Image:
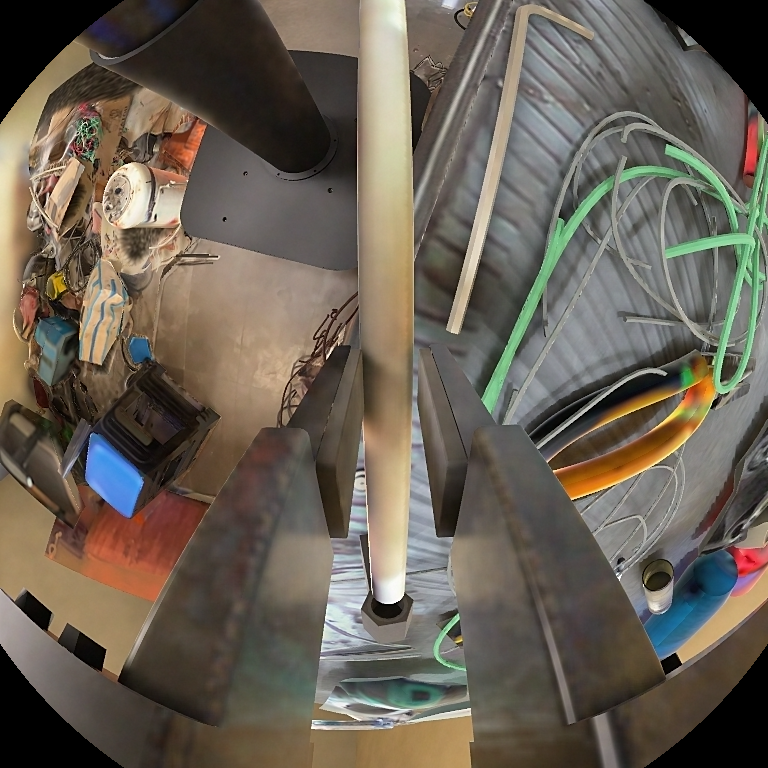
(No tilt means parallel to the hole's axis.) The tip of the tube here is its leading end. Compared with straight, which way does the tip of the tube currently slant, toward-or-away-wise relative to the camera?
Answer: Toward the camera
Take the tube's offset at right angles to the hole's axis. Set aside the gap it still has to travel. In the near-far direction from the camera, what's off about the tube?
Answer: It's too far from the camera.
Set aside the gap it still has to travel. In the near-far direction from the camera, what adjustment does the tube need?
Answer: Move it nearer the camera.
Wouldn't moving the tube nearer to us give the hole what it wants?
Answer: Yes
